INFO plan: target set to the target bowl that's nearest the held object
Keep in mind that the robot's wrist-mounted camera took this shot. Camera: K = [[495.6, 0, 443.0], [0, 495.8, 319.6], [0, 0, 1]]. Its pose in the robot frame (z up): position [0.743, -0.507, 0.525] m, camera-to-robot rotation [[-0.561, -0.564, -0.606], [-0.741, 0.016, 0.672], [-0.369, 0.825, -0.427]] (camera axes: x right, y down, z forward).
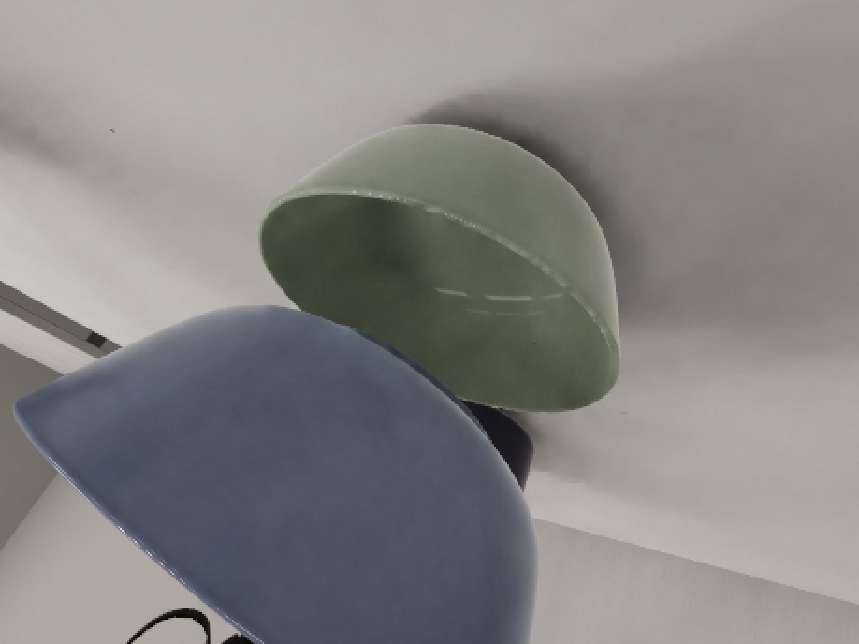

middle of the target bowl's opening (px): (427,327)
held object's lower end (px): (399,402)
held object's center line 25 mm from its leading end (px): (345,472)
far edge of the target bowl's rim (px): (405,377)
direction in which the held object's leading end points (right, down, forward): [0.55, -0.69, 0.47]
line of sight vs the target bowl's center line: 66°

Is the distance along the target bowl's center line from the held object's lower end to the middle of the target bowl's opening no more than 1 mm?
no

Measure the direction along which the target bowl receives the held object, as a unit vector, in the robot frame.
[0.00, 0.00, -1.00]

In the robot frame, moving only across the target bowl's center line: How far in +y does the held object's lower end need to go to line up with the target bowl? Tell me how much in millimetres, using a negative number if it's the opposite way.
14.4

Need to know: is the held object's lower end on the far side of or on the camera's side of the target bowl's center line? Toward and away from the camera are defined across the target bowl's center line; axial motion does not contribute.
camera's side

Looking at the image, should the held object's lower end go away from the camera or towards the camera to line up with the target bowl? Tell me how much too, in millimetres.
17.5 mm away

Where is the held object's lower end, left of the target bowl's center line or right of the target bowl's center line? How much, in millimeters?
1.8 mm right

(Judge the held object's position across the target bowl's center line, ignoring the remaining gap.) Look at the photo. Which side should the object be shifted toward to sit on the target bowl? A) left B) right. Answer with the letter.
A

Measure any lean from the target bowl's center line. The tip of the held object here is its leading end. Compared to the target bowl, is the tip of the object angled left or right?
Right.

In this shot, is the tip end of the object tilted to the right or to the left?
It's tilted to the right.

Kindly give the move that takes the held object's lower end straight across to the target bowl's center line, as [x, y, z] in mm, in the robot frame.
[-10.1, 14.4, 0.0]

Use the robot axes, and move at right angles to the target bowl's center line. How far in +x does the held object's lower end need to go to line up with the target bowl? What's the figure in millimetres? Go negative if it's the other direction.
-10.1

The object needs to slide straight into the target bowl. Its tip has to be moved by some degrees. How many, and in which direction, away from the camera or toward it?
3 degrees, toward the camera.
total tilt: 13°
